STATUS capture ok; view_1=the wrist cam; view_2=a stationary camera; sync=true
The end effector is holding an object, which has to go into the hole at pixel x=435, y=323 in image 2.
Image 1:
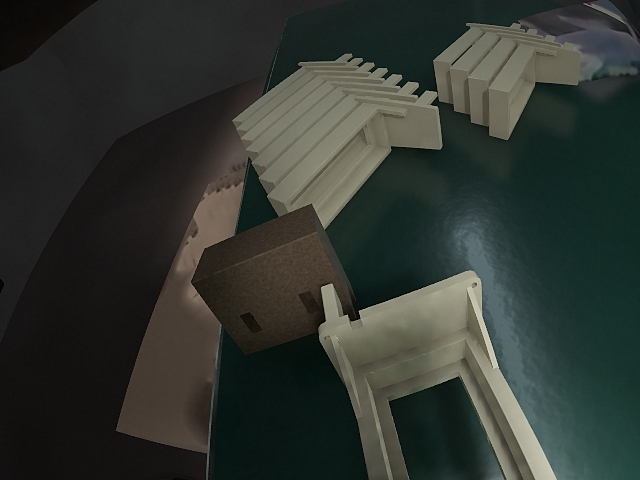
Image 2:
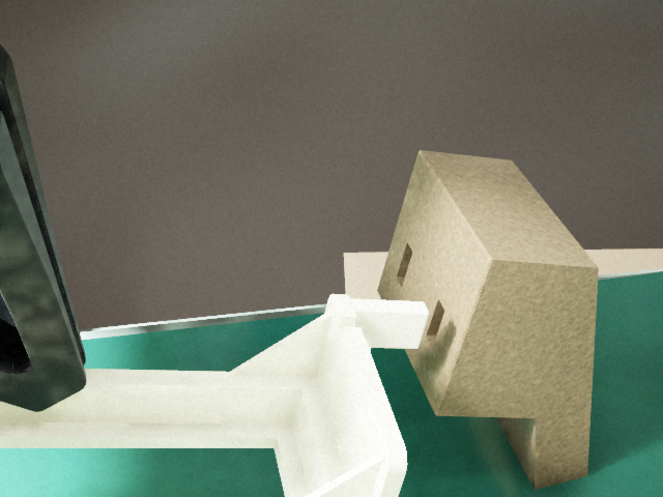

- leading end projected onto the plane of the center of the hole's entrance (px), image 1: (328, 281)
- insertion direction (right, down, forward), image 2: [0.95, 0.07, 0.31]
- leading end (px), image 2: (421, 325)
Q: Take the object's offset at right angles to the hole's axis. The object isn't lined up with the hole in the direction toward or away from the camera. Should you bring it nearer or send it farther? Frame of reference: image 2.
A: Farther
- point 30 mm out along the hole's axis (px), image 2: (330, 317)
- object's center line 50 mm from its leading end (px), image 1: (350, 400)
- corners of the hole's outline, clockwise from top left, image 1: (298, 294), (309, 290), (320, 310), (309, 314)
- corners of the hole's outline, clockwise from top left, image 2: (438, 298), (444, 310), (432, 348), (425, 336)
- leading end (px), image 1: (331, 295)
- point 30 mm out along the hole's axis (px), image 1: (315, 352)
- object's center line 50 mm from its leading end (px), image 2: (228, 318)
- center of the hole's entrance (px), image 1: (309, 302)
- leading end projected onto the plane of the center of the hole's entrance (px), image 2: (456, 327)
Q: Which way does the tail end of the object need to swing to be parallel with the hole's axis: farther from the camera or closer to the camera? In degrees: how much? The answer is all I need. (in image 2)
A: closer, 2°
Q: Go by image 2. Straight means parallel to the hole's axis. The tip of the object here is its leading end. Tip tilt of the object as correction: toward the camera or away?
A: As correction, the tip should be tilted 2° away from the camera.
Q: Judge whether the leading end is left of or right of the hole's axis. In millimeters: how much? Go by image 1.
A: right, 9.4 mm
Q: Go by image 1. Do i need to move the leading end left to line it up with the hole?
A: yes
